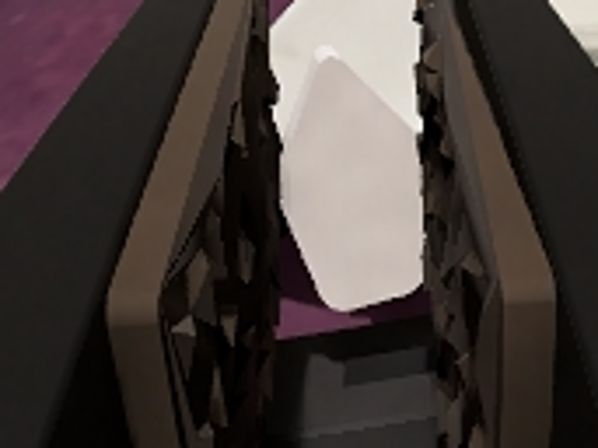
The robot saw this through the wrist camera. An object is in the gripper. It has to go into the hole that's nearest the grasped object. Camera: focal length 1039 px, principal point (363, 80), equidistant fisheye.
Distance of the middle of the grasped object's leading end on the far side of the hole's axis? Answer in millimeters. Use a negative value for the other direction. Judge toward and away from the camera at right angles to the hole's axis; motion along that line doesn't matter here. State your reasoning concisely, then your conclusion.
Leading end at (372, 293), hole at (424, 359)
Gap along the axis ≈ 6.9 mm
Pushed straight in, it lands at (387, 367)
Its miss has a component of 0.3 px nearer to the camera
Scale that way ≈ 4.36 px/mm
Offset = 0.3 / 4.36 = 0.1 mm
So: -0.1
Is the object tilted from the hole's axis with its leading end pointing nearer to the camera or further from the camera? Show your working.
If it were straight, the object would be seen about 72° from end-on
It's seen about 63° from end-on
Its rear end leans 72 - 63 = 9° nearer to the camera, so its leading end points further from the camera
So: Further
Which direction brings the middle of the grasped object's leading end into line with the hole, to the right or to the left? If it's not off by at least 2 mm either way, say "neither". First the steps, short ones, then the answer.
Leading end at (372, 293), hole at (424, 359)
Gap along the axis ≈ 6.9 mm
Pushed straight in, it lands at (387, 367)
Its miss has a component of 37.7 px to the left
Scale that way ≈ 11.62 px/mm
Offset = 37.7 / 11.62 = 3.2 mm
So: Right
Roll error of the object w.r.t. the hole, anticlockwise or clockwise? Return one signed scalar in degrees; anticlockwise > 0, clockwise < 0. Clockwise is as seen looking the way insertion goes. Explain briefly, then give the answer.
Across its leading end, its midline runs from (322, 304) to (422, 282)
Matched to the hole, that would run from (322, 301) to (423, 286)
So it's rolled about 9° anticlockwise
So: 9
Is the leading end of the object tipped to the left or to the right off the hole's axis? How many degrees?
1° left
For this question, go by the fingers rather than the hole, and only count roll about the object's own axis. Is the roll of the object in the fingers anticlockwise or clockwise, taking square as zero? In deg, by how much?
9° anticlockwise
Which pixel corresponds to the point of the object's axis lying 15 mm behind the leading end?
(343, 126)
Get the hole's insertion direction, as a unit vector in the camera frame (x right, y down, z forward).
[0.19, 0.98, 0.11]
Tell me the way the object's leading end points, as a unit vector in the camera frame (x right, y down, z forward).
[0.16, 0.95, 0.26]
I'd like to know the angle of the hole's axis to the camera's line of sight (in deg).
68
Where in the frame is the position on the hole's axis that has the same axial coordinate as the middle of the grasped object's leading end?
(410, 286)
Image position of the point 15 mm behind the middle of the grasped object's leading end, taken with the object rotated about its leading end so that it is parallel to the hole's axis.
(338, 121)
